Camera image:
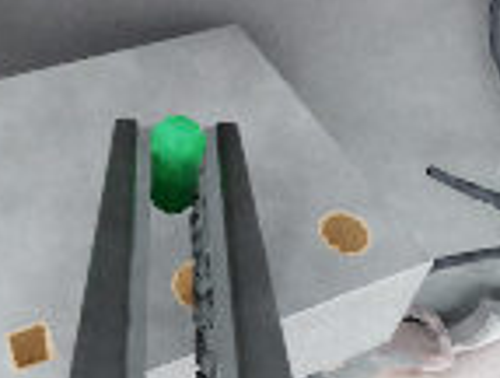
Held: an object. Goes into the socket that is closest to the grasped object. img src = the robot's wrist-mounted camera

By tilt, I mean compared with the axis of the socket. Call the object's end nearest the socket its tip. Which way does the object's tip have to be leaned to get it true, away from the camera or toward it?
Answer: Toward

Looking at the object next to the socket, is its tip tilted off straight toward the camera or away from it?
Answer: Its tip is tilted off away from the camera.

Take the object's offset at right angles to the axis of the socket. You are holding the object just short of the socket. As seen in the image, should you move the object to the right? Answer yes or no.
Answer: Yes

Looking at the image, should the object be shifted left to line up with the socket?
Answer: No

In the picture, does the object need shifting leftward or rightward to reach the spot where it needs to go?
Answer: It needs shifting rightward.
